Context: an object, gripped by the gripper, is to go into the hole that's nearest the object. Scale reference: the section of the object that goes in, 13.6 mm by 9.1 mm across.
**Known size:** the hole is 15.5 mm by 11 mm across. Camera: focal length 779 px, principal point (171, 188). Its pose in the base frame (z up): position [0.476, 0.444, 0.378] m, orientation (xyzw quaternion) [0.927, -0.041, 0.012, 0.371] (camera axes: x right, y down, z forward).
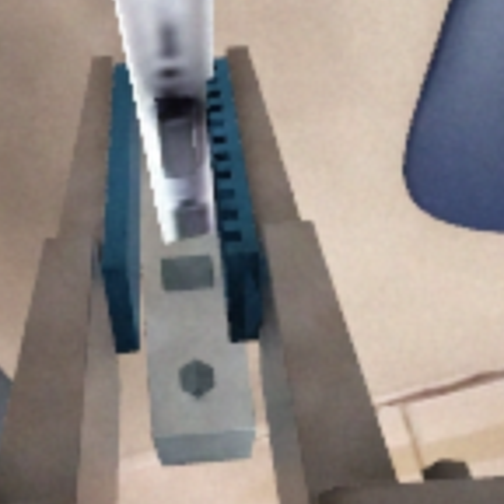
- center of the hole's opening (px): (187, 272)
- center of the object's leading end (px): (186, 223)
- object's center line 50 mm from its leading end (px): (180, 150)
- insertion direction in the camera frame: [0.05, 0.49, 0.87]

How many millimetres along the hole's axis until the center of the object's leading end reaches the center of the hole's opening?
Can't tell exactly from this far: probably 24 to 48 mm. A closer look would settle it.
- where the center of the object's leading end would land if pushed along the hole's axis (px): (189, 270)

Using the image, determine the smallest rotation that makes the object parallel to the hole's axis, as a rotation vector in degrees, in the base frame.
[-9, 0, 0]

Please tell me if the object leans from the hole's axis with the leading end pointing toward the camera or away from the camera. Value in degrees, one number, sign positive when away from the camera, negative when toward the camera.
9

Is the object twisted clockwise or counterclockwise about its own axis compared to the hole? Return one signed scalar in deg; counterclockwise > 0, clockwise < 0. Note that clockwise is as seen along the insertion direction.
6

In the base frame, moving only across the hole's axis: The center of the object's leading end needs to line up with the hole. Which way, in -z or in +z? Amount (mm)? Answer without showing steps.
+z, 0.7 mm

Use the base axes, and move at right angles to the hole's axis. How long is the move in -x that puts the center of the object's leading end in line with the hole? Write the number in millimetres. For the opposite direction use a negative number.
0.7

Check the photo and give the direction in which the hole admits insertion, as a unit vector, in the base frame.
[0.00, -0.96, -0.30]

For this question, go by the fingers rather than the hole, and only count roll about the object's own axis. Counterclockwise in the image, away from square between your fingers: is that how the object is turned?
Yes

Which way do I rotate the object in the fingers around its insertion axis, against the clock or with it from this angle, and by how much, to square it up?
With the clock, 7°
